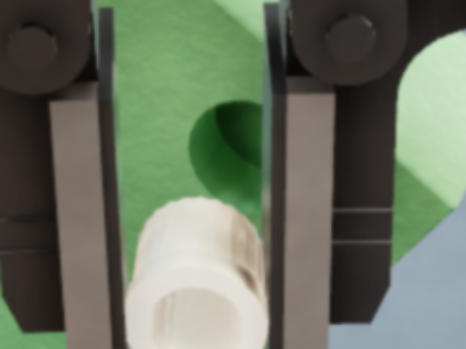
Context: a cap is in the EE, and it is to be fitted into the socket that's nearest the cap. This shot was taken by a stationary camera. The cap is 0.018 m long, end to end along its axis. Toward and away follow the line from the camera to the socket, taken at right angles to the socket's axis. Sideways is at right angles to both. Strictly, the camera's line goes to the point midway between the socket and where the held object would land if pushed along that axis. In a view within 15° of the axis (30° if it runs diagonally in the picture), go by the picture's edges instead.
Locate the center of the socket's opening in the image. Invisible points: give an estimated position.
(250, 158)

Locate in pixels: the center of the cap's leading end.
(200, 242)

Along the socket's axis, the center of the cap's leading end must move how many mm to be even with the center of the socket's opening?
28.1 mm

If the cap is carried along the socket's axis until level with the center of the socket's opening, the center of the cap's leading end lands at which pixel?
(269, 127)

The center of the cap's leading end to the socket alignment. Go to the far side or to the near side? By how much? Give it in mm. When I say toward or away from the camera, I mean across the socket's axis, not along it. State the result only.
far side, 5.4 mm

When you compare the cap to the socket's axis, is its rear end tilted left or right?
right

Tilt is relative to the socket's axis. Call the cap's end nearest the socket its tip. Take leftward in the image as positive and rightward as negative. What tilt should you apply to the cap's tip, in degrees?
-13.7°

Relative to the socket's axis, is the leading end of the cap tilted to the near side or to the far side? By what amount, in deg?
far side, 7.1 degrees

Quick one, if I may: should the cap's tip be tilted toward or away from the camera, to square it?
Toward
